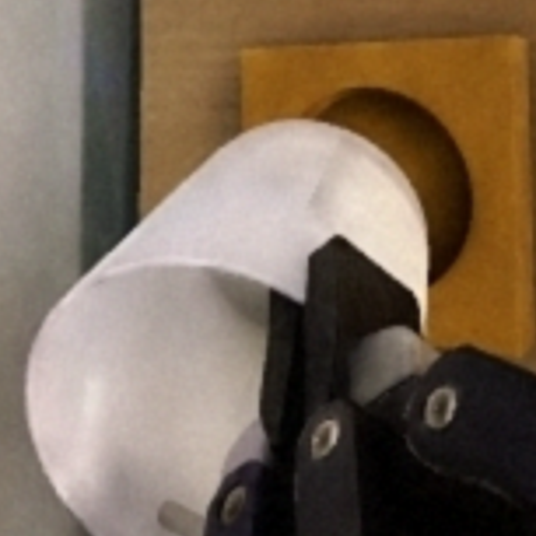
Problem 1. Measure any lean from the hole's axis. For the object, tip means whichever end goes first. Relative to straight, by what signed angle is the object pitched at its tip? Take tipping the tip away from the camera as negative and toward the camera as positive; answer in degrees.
-8°
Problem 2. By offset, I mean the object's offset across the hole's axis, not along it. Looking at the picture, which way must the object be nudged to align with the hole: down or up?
Up
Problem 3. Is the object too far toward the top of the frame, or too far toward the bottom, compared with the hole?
Too far toward the bottom
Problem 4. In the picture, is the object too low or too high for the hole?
It's too low in the picture.
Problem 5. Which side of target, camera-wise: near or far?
Far.
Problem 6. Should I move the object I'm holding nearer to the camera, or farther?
I should move it nearer.
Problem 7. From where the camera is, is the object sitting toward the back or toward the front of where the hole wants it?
back
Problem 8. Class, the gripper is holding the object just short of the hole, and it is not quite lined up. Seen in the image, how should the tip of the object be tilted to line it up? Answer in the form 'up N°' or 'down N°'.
down 21°
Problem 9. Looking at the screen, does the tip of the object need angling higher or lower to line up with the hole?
Lower
